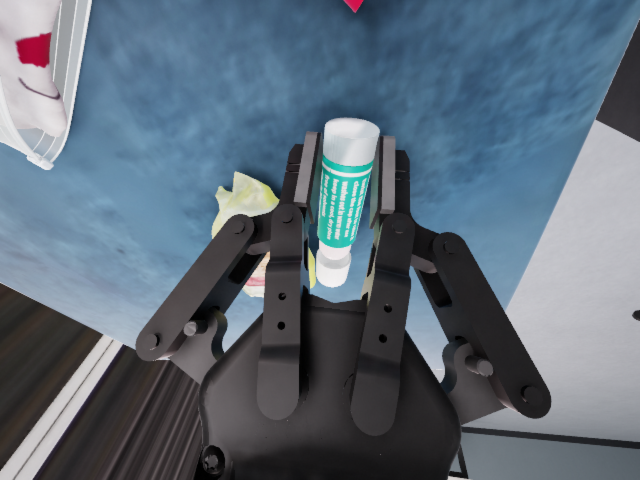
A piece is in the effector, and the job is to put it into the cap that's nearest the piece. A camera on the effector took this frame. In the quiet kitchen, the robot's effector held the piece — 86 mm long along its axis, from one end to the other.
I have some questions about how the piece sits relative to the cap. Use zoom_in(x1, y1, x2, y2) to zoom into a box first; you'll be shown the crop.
zoom_in(240, 130, 410, 300)
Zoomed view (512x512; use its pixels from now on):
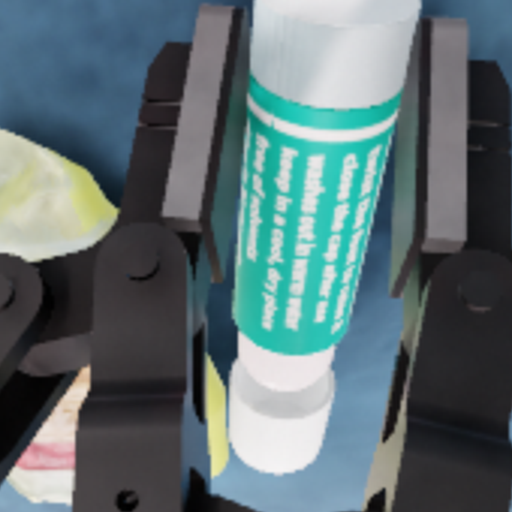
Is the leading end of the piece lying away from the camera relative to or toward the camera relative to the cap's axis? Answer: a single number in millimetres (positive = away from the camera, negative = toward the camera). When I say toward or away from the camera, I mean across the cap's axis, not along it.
-1.9
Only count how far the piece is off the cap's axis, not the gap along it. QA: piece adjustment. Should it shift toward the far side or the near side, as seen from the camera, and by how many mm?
Far side, 1.9 mm
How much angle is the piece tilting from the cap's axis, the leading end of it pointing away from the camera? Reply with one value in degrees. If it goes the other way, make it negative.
0
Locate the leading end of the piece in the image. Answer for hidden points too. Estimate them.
(283, 361)
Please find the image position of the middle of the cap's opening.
(283, 377)
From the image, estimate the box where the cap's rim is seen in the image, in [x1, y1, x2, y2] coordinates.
[237, 344, 327, 414]
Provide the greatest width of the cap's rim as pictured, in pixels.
90
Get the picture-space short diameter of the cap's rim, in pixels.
68
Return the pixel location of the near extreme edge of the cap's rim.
(278, 413)
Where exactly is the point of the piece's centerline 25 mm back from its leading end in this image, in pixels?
(295, 284)
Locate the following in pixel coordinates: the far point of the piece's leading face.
(287, 333)
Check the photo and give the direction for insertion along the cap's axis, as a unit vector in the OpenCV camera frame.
[-0.04, 0.70, 0.71]
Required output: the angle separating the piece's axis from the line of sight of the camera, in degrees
42
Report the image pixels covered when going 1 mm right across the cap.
4.0
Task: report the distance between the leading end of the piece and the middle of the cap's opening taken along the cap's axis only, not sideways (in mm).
8.2
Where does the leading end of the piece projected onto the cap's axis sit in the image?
(286, 355)
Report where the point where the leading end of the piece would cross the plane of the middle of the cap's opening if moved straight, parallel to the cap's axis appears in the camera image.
(280, 383)
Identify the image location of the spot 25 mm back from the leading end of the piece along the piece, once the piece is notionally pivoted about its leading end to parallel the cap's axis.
(293, 283)
